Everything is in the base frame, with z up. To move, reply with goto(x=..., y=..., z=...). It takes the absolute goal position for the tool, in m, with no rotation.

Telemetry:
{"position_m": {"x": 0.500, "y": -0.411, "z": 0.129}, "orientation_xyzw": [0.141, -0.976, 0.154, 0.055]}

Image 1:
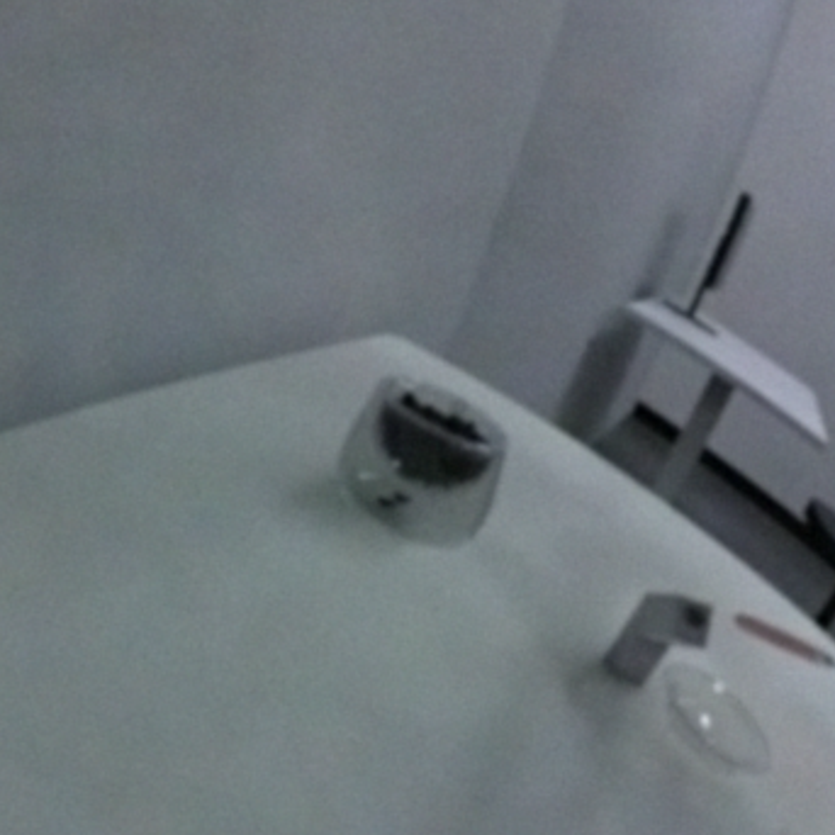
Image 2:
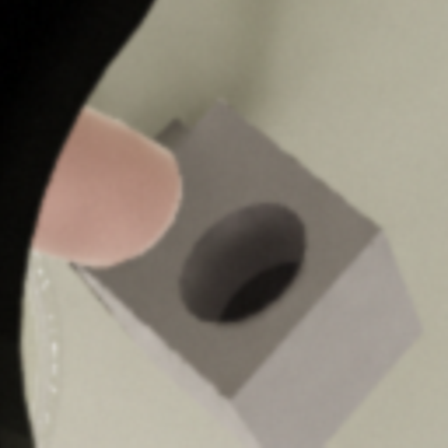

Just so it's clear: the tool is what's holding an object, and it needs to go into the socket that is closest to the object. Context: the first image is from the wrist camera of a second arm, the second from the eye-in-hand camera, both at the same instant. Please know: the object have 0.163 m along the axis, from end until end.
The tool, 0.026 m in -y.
goto(x=0.500, y=-0.437, z=0.129)

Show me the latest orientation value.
[0.141, -0.976, 0.154, 0.055]
